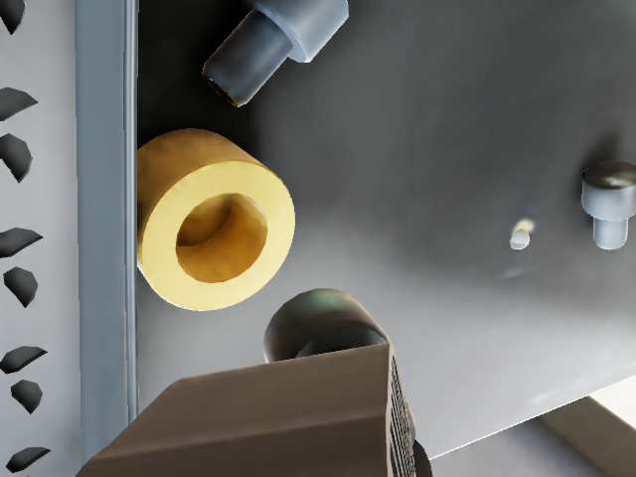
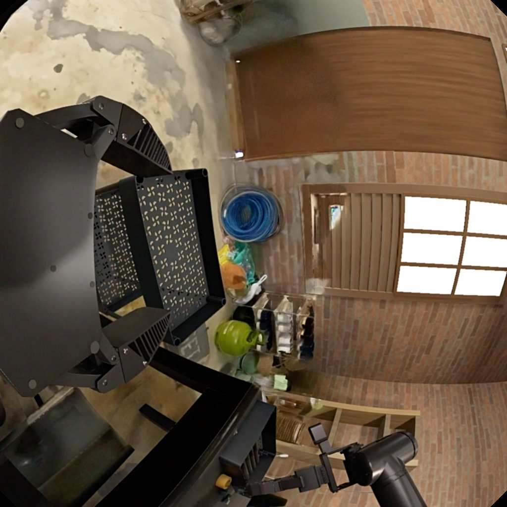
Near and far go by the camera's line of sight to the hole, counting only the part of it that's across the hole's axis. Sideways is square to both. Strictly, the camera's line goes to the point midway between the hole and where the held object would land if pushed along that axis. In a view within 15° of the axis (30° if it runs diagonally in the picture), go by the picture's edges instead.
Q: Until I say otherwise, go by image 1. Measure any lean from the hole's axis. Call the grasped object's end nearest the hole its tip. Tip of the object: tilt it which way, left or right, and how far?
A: 6.2° to the left
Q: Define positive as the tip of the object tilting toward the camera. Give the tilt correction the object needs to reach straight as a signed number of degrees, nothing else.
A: 14.3
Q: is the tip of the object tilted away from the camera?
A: yes
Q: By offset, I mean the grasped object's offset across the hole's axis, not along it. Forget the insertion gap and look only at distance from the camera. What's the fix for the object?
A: Move it toward the camera.
